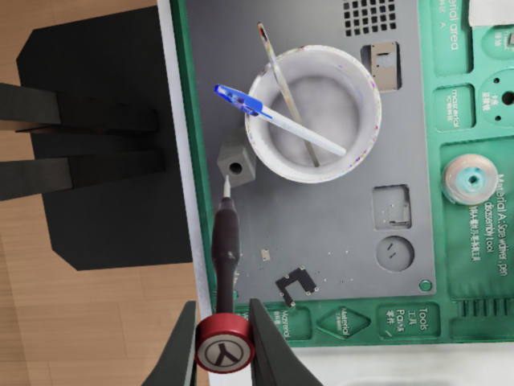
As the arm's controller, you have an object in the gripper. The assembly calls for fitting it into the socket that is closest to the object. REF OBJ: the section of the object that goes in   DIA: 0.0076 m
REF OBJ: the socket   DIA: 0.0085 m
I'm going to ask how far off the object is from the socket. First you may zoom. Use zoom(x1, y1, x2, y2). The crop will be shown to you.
zoom(180, 120, 280, 220)
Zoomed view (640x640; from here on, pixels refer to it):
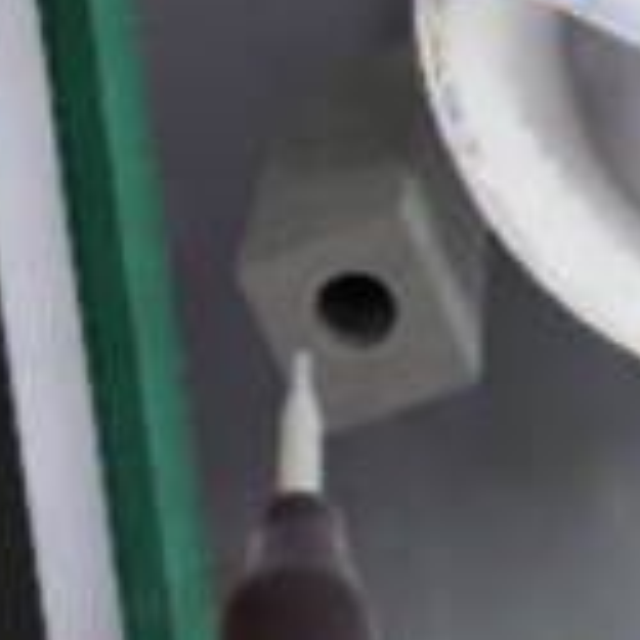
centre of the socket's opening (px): (355, 311)
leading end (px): (302, 353)
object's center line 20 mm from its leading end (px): (300, 446)
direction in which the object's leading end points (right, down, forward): [-0.06, -0.45, 0.89]
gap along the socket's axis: 0.0110 m
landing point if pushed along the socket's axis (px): (312, 307)

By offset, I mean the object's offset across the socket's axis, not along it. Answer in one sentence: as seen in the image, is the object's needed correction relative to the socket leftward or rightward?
Its needed correction is rightward.

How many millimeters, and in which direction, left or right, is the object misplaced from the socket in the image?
4.2 mm, left

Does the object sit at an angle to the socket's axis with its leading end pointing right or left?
left

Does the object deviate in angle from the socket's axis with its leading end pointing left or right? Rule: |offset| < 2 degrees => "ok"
left
